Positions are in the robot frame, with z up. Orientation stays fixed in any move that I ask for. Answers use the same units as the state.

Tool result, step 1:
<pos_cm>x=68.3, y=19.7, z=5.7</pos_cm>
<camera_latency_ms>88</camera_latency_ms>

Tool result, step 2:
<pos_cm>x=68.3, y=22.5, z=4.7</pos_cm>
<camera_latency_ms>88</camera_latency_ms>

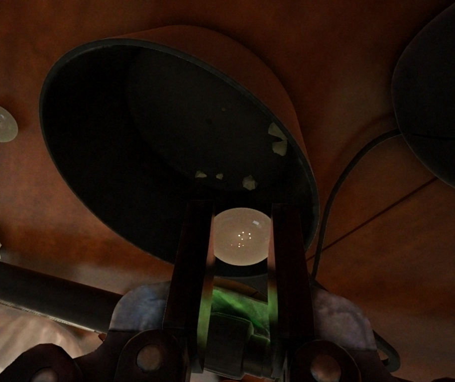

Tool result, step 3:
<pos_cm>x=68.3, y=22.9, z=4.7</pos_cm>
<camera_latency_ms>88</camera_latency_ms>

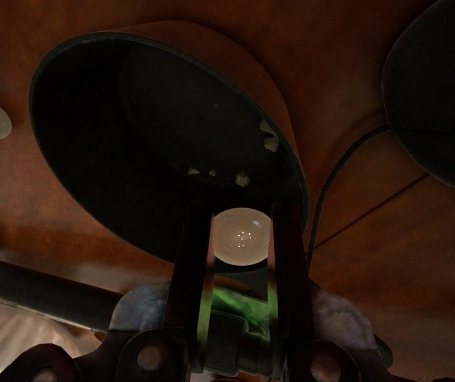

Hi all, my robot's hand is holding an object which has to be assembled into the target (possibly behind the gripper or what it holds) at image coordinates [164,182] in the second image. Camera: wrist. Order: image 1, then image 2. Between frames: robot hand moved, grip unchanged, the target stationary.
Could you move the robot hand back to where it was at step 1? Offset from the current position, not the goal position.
x=0.0, y=-3.2, z=1.0
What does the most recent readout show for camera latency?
88 ms
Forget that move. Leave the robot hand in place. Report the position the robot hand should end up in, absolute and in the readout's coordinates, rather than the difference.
x=68.3, y=22.9, z=4.7
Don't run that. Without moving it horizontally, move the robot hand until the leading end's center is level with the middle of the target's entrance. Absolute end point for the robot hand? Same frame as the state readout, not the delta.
x=68.3, y=22.9, z=4.1
